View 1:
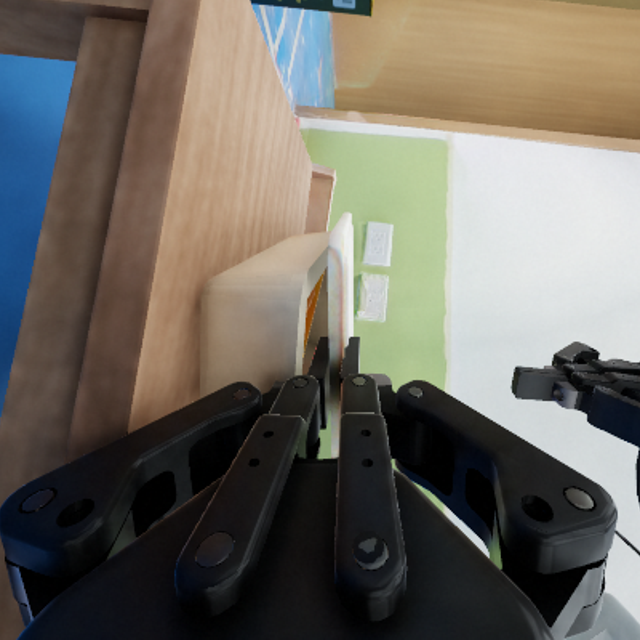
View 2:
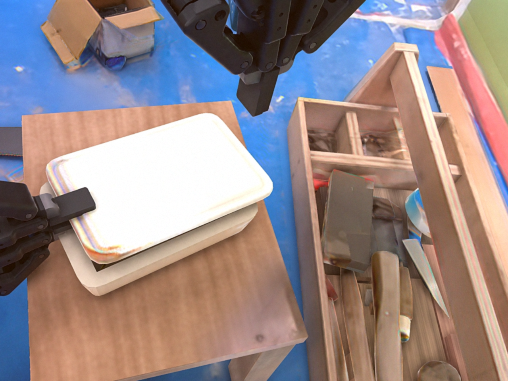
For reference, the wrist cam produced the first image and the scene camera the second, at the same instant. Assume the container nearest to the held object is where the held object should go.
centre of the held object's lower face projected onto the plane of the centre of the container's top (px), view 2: [162, 185]

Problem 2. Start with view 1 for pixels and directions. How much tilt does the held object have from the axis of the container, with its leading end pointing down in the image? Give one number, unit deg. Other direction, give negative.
6

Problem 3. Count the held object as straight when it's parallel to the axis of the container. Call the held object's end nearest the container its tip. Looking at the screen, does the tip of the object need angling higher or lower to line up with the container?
Higher
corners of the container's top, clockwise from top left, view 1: [342, 228], [331, 351], [283, 544], [301, 276]
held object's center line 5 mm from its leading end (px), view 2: [163, 176]
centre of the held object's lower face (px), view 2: [163, 179]
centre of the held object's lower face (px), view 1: [340, 309]

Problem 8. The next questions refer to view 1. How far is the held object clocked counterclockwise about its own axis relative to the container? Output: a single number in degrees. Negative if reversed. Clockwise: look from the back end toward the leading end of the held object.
1
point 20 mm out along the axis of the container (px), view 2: [153, 186]

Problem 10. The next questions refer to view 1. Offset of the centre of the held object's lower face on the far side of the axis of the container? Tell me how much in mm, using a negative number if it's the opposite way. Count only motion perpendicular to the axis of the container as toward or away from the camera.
10
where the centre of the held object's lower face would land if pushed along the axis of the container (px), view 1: [327, 307]
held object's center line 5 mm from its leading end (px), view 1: [348, 308]
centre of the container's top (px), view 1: [323, 330]
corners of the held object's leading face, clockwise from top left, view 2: [40, 166], [213, 113], [278, 192], [94, 270]

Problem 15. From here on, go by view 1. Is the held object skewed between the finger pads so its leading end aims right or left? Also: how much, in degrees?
Unclear from this view: probably between 97° left and 63° left. I'd look again from closer, or from another side.

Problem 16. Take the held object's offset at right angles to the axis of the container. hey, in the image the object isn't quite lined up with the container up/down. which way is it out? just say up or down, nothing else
up

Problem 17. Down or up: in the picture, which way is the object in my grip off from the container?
up
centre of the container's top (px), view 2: [152, 199]

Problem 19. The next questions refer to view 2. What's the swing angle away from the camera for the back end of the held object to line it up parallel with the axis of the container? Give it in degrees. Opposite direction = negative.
-6

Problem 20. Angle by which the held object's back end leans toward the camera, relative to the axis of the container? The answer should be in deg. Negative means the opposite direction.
-6
